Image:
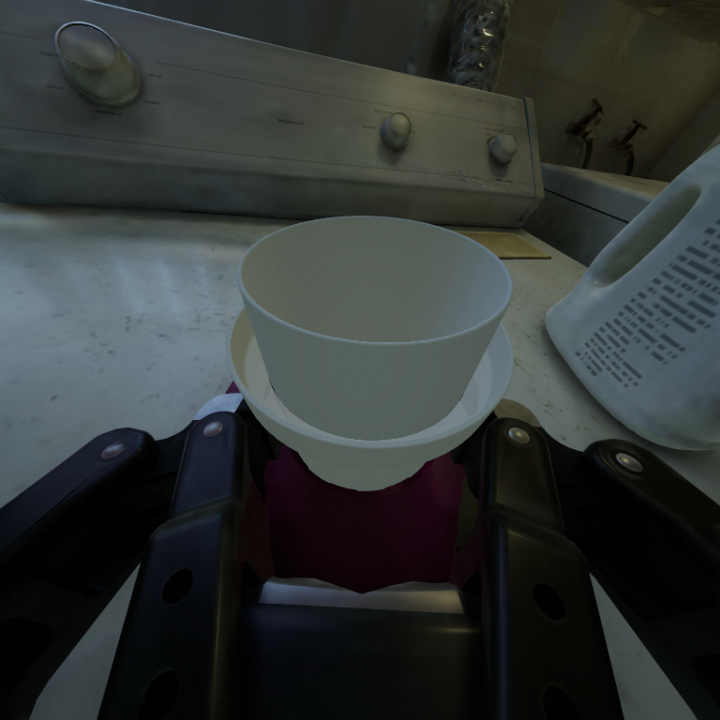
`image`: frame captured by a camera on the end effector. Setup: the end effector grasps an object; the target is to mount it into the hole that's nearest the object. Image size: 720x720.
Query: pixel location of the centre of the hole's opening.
x=364, y=412
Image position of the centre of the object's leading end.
x=363, y=415
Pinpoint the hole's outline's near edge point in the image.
x=343, y=494
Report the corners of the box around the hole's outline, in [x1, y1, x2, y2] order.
[283, 356, 441, 497]
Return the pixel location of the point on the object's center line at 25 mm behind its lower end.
x=366, y=374
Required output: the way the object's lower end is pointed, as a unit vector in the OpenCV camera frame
[-0.03, 0.70, 0.72]
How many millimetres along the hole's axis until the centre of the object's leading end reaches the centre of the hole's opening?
4.7 mm
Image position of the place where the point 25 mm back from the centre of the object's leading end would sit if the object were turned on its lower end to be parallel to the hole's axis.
x=373, y=374
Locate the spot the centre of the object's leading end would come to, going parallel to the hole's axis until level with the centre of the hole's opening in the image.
x=361, y=421
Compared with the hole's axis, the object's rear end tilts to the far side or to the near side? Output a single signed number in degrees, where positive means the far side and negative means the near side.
-1
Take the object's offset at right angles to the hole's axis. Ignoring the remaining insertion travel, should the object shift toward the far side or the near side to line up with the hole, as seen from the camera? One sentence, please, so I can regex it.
It should shift toward the far side.
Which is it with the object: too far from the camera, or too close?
Too close to the camera, 4.5 mm.
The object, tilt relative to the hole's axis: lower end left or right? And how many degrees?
5 degrees right
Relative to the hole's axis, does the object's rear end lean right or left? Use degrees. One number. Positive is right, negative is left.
-5
